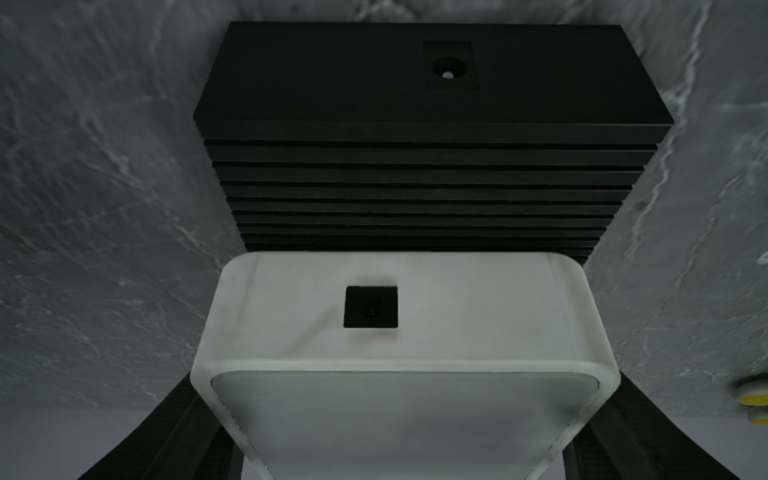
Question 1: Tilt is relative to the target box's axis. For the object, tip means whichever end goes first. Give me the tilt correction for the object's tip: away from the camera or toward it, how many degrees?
Toward the camera, 5°
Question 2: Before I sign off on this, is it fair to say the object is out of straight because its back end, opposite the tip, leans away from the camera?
No
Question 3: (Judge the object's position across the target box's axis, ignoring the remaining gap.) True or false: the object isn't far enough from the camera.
False
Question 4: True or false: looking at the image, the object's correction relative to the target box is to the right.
True
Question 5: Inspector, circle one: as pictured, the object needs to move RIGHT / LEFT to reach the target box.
Right
